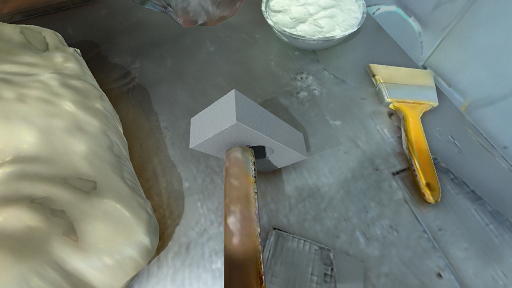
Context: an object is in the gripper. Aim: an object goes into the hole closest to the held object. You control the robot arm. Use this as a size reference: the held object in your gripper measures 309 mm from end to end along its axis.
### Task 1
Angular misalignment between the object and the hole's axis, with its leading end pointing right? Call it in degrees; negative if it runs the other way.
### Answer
0

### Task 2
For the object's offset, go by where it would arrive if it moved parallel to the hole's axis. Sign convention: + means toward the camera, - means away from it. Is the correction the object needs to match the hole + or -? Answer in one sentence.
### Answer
The correction is -.

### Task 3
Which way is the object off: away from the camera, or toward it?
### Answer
toward

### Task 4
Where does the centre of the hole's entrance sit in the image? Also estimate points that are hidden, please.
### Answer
(256, 153)

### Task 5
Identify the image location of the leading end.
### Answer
(239, 150)

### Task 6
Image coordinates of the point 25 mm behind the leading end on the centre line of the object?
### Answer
(240, 177)

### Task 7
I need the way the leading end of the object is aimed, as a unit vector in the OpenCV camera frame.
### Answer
[-0.08, -0.88, 0.46]

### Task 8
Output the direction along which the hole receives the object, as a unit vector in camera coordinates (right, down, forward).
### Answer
[-0.09, -0.89, 0.44]

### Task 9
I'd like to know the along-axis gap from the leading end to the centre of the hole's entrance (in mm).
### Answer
1.5

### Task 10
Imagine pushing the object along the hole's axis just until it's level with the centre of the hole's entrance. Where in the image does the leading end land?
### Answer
(239, 149)
